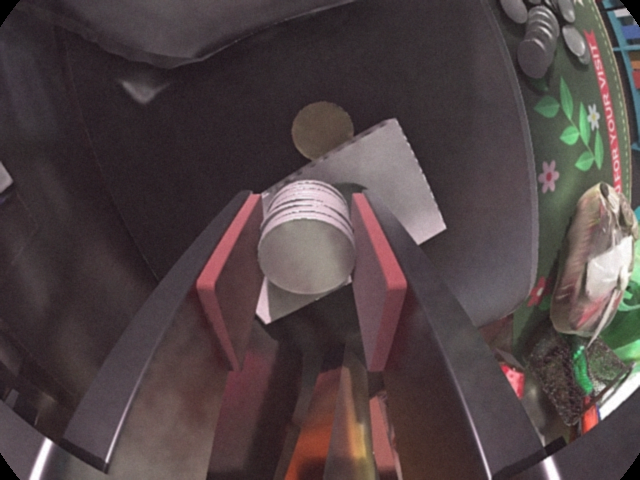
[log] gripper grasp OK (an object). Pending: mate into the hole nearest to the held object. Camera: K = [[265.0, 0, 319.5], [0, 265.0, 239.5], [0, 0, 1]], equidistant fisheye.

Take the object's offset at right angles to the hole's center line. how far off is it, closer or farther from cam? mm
closer, 6 mm
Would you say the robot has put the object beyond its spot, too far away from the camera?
No
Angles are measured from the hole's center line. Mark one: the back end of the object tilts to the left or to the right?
left
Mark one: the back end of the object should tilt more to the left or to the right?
right
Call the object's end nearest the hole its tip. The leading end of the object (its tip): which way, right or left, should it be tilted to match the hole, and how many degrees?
Left, 2.7°
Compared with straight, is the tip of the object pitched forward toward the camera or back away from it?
The tip is pitched forward toward the camera.
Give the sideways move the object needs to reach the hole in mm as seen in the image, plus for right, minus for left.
+12 mm
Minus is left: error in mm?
-12 mm
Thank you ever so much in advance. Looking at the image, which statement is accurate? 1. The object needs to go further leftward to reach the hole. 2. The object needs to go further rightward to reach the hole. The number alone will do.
2
